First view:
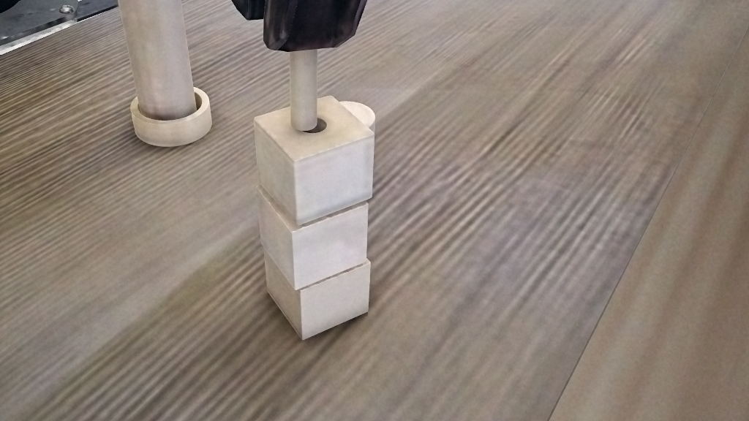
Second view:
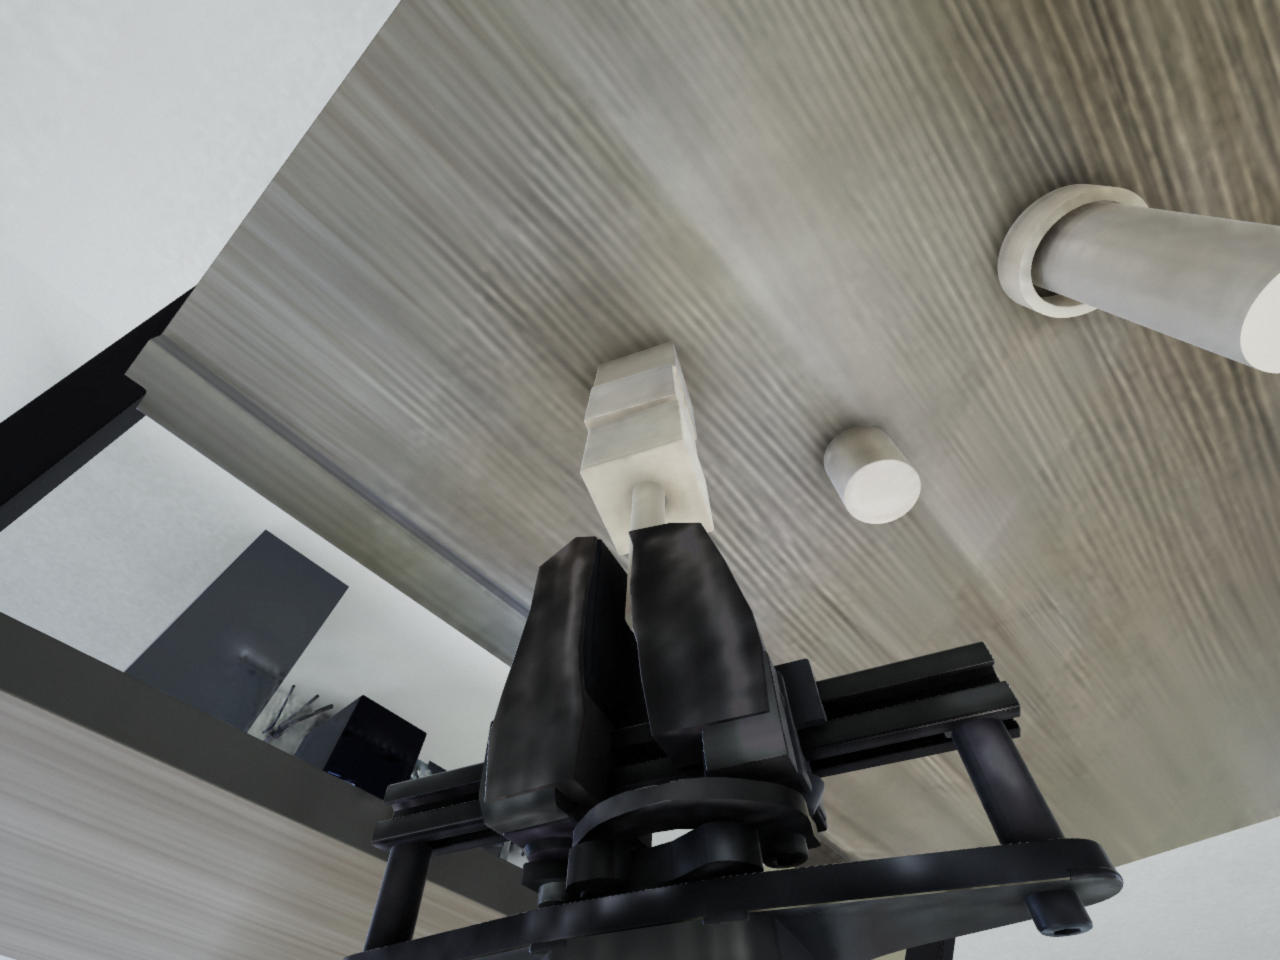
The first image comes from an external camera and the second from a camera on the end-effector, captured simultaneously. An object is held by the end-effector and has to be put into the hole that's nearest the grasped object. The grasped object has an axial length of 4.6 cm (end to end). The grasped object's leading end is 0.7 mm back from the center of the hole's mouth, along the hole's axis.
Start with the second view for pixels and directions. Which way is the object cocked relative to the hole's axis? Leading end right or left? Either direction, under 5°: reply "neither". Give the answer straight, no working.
neither

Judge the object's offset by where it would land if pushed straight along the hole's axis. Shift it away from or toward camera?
Away

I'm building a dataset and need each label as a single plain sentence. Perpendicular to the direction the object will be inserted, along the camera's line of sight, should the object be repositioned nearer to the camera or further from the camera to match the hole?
It should be repositioned further from the camera.

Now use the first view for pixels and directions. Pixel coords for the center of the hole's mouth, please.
[312, 124]

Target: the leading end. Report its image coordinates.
[303, 124]

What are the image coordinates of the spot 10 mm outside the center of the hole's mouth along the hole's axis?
[311, 98]

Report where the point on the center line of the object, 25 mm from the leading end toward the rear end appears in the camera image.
[303, 55]

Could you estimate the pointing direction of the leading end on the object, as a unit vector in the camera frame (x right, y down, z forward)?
[-0.06, 0.77, 0.64]

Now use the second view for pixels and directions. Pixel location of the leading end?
[648, 493]

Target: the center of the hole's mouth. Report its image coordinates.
[649, 501]

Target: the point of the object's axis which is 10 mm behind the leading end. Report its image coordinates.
[648, 515]

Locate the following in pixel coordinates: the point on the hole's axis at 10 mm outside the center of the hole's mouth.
[649, 522]

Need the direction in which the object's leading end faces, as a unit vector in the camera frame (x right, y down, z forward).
[0.02, -0.53, 0.85]

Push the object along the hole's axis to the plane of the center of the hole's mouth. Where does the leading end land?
[648, 492]

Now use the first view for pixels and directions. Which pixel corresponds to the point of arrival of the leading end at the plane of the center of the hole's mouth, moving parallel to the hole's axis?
[303, 126]

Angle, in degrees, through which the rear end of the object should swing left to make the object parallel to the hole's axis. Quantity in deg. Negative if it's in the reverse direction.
1
